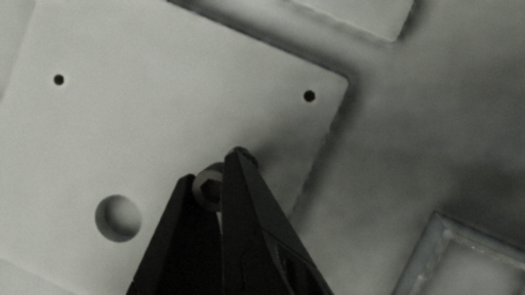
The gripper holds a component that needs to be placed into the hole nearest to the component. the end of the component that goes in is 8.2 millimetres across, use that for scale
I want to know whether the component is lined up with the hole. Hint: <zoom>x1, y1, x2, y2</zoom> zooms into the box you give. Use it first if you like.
<zoom>190, 100, 300, 210</zoom>
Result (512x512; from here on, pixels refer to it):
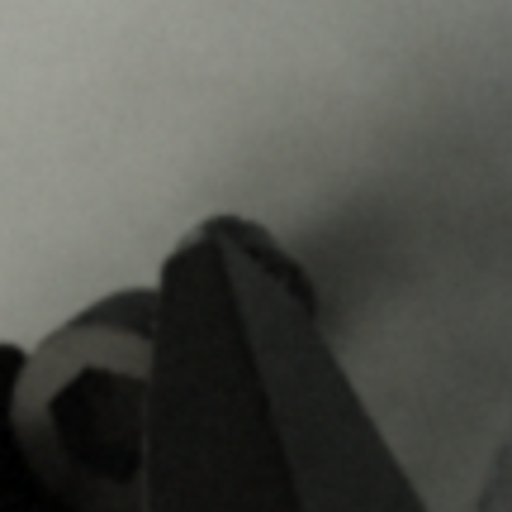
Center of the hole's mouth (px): [230, 277]
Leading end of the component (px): [261, 299]
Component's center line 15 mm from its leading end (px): [184, 361]
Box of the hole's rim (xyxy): [171, 217, 289, 338]
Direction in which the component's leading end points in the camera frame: [0.31, -0.24, 0.92]
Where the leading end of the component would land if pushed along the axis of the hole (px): [269, 292]
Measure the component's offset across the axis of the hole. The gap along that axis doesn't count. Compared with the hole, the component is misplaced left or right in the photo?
Right
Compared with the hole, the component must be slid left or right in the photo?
Left
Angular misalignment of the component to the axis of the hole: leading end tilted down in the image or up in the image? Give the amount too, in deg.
Up, 7.4°
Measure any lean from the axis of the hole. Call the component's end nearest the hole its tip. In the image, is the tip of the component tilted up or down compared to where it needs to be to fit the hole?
up
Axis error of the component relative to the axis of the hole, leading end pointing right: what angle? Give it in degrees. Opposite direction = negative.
10.2
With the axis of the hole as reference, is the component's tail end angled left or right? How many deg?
Left, 10.2°
